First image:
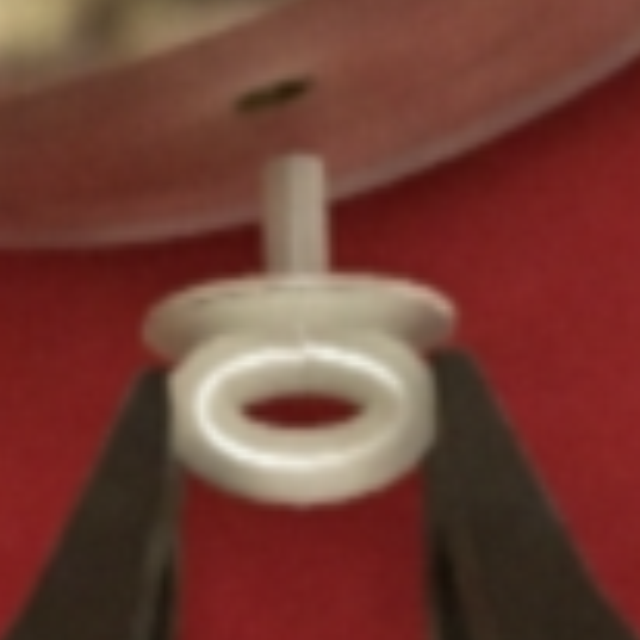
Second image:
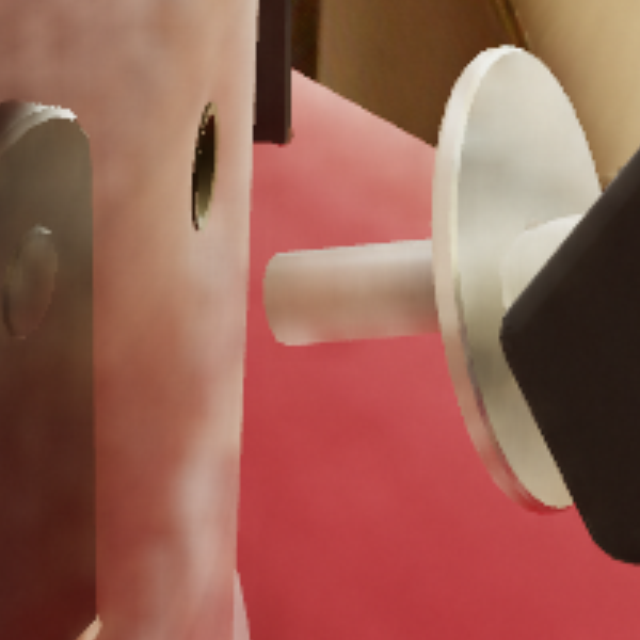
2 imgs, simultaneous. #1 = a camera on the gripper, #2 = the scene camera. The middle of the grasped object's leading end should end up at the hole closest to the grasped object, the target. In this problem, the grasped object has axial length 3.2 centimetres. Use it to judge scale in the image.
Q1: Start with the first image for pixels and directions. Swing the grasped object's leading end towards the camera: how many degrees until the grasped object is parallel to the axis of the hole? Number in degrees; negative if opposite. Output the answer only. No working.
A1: +15
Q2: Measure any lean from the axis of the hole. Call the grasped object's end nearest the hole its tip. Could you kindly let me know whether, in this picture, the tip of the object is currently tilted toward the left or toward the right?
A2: The tip is tilted toward the right.
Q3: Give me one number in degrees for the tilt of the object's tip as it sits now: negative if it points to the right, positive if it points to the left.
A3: -14°
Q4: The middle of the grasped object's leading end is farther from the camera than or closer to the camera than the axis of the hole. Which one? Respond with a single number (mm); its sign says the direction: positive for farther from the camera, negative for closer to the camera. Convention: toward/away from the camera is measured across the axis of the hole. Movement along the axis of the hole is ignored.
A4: +8
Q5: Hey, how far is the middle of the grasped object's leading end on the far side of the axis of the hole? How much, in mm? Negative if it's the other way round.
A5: +8
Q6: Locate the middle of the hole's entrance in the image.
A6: (273, 98)
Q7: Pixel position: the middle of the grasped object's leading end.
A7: (292, 166)
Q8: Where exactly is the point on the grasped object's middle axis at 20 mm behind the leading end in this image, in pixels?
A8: (300, 374)
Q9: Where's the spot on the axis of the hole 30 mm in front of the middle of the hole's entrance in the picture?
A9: (380, 423)
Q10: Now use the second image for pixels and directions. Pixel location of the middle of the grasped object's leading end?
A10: (282, 299)
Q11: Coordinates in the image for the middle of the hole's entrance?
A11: (209, 167)
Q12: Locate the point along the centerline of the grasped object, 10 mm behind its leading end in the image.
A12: (435, 286)
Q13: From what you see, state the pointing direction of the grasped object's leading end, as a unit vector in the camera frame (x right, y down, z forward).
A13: [-0.88, 0.14, 0.45]
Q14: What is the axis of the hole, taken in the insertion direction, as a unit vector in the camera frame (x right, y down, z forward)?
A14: [-0.98, -0.08, 0.20]
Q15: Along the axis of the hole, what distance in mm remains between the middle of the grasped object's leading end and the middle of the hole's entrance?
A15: 5 mm
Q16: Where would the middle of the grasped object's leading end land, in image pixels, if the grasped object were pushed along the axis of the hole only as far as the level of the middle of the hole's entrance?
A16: (200, 290)
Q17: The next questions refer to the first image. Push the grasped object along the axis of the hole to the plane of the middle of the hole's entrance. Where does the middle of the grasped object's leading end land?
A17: (276, 116)
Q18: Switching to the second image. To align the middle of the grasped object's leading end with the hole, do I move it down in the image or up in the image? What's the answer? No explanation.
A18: up
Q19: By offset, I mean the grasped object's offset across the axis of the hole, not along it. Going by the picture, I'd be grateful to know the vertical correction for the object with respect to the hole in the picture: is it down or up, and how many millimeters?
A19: Up, 8 mm
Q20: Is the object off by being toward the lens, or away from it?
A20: Away from the lens, 2 mm.
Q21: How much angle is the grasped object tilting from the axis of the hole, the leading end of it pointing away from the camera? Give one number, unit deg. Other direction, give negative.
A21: +17
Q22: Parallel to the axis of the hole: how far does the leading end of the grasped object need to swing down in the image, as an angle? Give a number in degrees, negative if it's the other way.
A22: -10
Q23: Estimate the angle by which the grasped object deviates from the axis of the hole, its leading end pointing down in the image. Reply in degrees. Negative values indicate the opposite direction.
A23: +10
